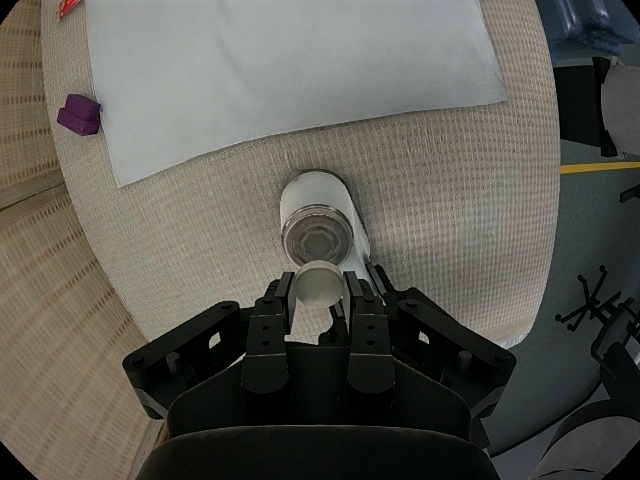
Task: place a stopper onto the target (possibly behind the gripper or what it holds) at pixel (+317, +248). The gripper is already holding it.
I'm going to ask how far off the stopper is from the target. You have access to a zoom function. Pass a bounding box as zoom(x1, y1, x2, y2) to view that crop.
zoom(260, 180, 380, 300)
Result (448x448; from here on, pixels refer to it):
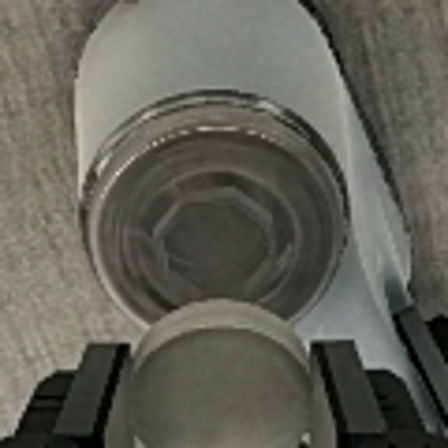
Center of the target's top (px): (216, 255)
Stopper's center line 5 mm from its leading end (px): (221, 396)

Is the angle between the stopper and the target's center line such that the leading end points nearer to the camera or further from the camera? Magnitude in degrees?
0°
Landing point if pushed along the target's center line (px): (217, 286)
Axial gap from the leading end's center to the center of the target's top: 33.1 mm

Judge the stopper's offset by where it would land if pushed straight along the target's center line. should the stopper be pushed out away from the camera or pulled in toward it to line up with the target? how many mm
pulled in toward the camera, 6.9 mm
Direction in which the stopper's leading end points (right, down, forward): [-0.01, -0.40, 0.92]
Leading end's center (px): (220, 379)
